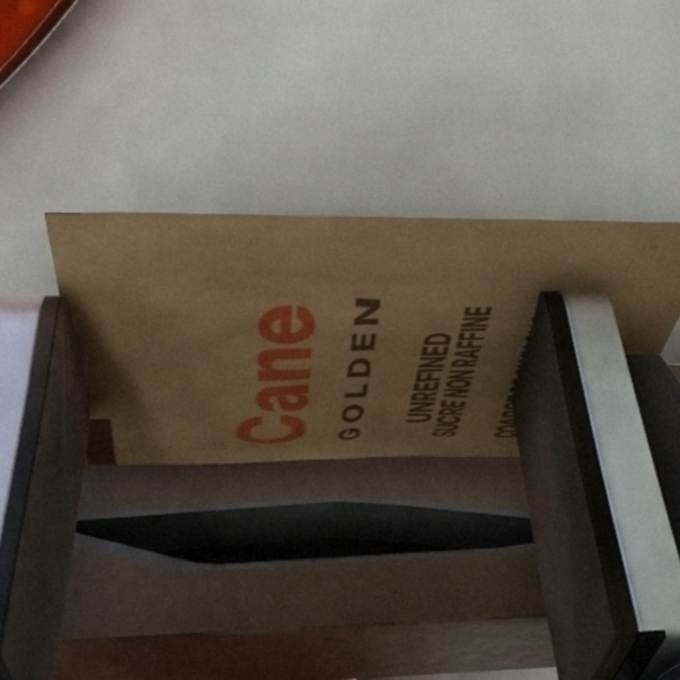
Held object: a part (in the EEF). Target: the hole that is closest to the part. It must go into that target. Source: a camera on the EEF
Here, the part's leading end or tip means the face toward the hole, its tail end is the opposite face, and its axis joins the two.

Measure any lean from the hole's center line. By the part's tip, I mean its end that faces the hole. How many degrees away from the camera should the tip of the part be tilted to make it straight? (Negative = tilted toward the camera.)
2.4°
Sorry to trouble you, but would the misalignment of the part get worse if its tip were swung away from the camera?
No
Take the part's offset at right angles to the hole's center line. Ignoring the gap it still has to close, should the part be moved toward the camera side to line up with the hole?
Yes
